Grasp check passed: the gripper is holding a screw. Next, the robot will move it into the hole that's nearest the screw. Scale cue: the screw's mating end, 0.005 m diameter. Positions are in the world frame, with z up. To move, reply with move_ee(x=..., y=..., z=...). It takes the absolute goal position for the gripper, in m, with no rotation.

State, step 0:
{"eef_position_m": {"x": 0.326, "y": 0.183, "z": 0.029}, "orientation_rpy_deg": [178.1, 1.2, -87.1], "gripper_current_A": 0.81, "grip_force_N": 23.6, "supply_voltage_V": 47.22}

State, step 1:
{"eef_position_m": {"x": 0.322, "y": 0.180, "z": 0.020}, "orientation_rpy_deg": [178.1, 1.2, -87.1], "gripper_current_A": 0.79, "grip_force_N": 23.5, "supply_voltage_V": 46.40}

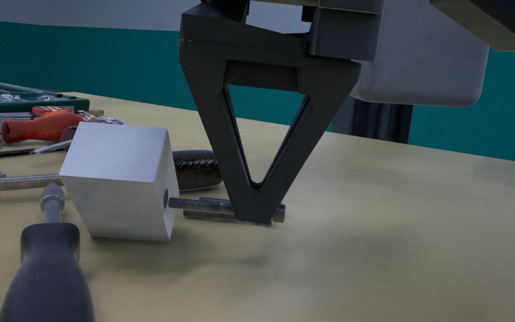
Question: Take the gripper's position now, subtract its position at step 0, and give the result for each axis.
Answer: {"x": -0.004, "y": -0.003, "z": -0.009}
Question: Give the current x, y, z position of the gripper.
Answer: {"x": 0.322, "y": 0.180, "z": 0.020}
